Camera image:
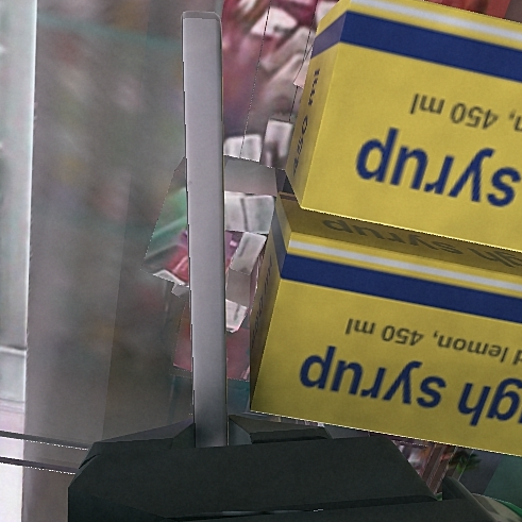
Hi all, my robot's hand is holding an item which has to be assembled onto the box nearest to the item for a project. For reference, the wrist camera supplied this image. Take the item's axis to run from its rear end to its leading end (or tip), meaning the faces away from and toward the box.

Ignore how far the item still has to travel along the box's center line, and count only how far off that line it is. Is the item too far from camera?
No

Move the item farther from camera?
Yes

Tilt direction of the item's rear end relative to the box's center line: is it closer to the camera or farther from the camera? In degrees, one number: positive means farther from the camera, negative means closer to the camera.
-1

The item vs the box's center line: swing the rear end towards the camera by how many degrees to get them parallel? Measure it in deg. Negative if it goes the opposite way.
-1

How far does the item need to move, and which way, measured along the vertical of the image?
4.9 mm toward the bottom

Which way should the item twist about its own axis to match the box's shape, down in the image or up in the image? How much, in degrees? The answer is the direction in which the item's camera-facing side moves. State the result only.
Down, 3 degrees

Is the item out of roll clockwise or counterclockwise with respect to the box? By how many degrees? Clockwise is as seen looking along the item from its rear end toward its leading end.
Counterclockwise, 3 degrees

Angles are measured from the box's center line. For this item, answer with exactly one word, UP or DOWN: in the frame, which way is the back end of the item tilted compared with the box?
DOWN

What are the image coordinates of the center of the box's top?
[265, 286]

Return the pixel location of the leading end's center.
[223, 265]

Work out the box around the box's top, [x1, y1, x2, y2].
[248, 189, 291, 413]

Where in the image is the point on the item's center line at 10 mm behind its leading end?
[197, 266]

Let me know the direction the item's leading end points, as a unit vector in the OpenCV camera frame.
[1.00, -0.02, 0.10]

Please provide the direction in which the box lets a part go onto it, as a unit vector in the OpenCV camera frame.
[0.98, 0.19, 0.06]

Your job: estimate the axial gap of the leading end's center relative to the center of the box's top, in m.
0.0186 m

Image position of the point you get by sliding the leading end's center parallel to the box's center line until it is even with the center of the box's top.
[271, 274]

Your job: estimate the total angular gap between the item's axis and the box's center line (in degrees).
12 degrees
